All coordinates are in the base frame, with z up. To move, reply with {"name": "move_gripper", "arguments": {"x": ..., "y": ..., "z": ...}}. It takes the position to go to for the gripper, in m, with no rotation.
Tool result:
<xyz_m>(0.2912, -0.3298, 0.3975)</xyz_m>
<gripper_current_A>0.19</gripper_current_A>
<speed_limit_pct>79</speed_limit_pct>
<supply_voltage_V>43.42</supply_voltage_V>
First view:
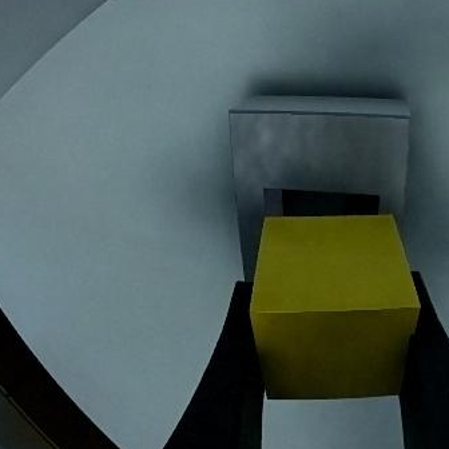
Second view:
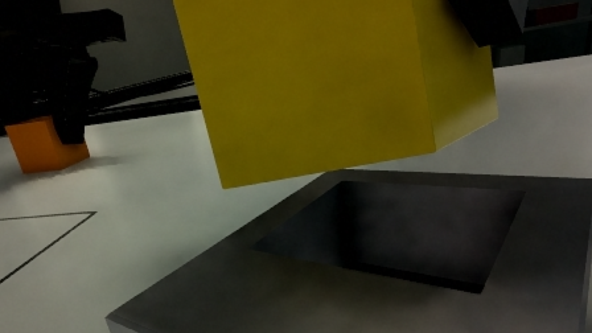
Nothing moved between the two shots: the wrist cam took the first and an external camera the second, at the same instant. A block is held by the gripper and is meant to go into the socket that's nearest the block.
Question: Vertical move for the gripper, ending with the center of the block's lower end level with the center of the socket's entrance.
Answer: {"name": "move_gripper", "arguments": {"x": 0.2912, "y": -0.3298, "z": 0.3844}}
